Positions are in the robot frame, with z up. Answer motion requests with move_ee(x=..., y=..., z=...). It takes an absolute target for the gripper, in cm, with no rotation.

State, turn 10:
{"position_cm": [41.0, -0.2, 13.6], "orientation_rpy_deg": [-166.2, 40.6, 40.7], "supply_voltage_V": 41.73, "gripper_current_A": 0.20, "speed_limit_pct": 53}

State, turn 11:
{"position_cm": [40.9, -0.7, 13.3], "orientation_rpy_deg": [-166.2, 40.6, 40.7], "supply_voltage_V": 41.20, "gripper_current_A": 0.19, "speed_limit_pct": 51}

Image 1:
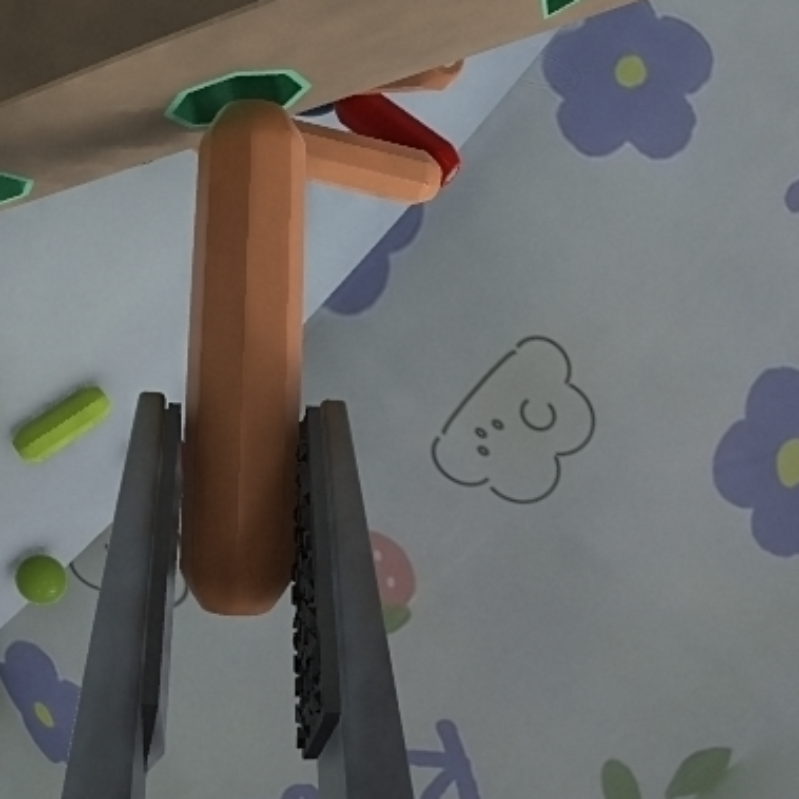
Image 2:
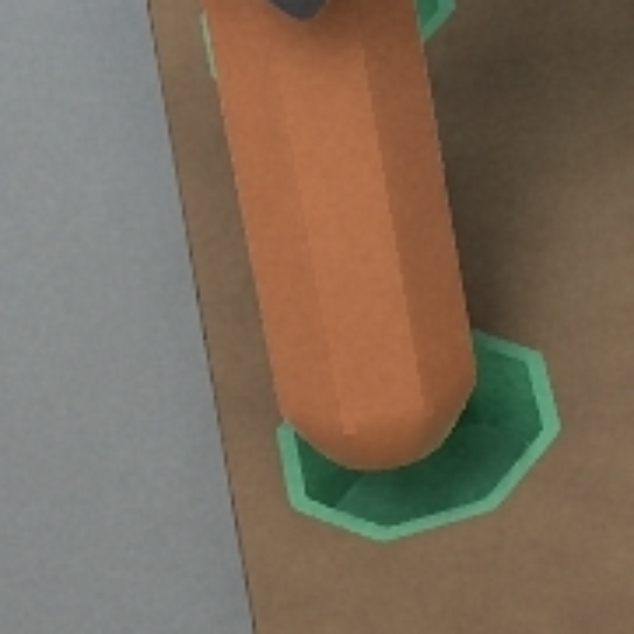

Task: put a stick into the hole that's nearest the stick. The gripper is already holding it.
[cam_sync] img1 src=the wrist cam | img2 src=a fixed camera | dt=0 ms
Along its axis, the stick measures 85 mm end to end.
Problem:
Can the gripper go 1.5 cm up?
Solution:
move_ee(x=40.9, y=-0.7, z=14.8)
